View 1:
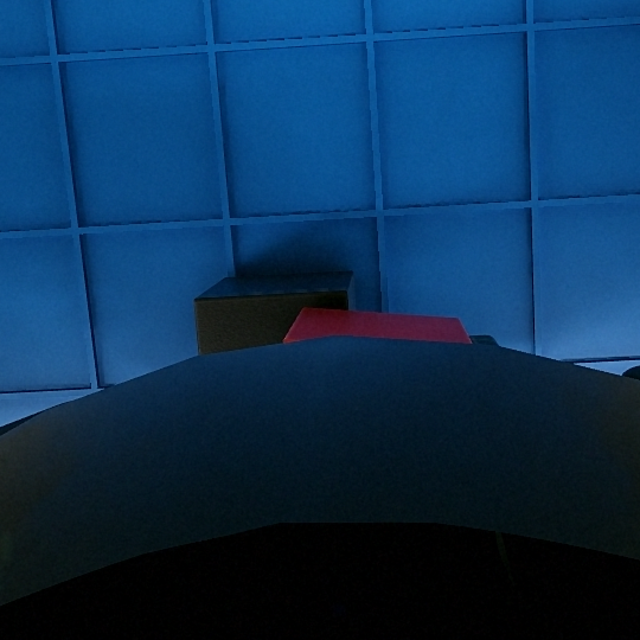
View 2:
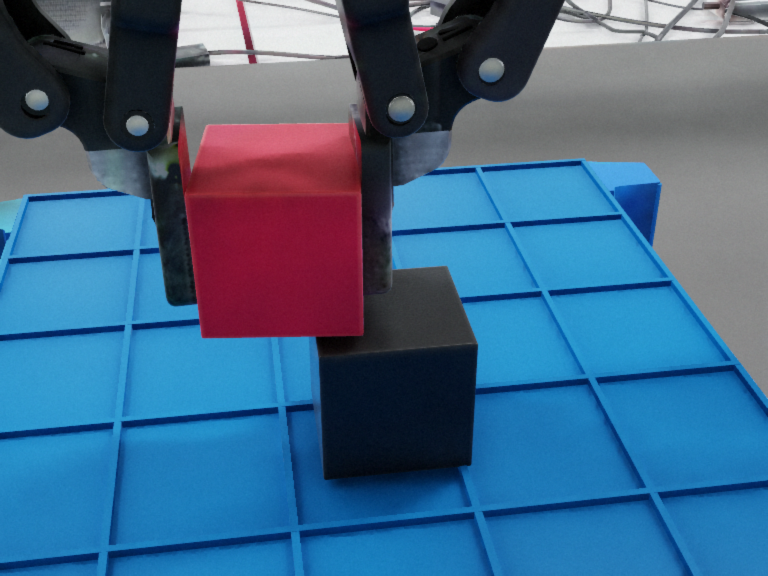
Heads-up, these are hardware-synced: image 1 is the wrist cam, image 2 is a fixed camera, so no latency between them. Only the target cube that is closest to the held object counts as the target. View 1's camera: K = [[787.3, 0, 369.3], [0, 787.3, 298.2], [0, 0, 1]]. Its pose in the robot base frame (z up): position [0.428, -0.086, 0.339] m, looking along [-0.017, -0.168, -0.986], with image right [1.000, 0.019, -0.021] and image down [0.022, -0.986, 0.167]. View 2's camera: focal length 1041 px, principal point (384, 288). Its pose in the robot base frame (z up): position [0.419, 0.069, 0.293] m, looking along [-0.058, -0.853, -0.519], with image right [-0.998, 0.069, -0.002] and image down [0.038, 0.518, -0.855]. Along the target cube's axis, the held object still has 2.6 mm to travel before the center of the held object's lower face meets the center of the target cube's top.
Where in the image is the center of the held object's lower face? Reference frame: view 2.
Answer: (287, 294)

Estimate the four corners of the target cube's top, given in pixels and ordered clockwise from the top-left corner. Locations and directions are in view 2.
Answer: (304, 274), (448, 264), (479, 344), (318, 357)

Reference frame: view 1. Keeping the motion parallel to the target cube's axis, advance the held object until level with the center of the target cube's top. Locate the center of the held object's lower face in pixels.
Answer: (375, 385)

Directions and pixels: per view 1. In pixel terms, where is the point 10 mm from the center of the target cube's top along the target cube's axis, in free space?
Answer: (269, 382)

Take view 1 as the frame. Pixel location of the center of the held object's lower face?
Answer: (375, 388)

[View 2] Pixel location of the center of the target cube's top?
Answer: (387, 307)

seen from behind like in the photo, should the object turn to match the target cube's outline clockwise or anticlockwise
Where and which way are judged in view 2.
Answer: anticlockwise

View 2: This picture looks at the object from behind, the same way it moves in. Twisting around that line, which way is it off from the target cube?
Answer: Clockwise.

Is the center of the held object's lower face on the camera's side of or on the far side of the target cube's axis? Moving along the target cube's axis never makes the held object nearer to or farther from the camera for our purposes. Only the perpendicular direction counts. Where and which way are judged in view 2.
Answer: far side

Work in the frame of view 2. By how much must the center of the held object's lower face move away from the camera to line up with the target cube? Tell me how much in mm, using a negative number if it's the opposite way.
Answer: -2.6

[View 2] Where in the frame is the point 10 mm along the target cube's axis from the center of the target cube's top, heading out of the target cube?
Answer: (387, 270)

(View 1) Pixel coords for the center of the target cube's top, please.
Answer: (275, 370)

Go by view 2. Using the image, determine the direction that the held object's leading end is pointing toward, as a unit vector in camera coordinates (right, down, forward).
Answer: [0.00, 0.85, 0.53]

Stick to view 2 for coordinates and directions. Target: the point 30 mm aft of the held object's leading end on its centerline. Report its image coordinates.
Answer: (279, 176)

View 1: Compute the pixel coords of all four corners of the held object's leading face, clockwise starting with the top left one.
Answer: (302, 306), (459, 317), (447, 467), (294, 457)

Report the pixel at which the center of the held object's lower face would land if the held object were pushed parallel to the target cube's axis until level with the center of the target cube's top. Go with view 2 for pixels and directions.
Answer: (287, 304)

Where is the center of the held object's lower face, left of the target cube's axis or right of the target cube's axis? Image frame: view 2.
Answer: left

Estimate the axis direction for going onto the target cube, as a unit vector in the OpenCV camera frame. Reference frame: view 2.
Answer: [0.00, 0.85, 0.52]
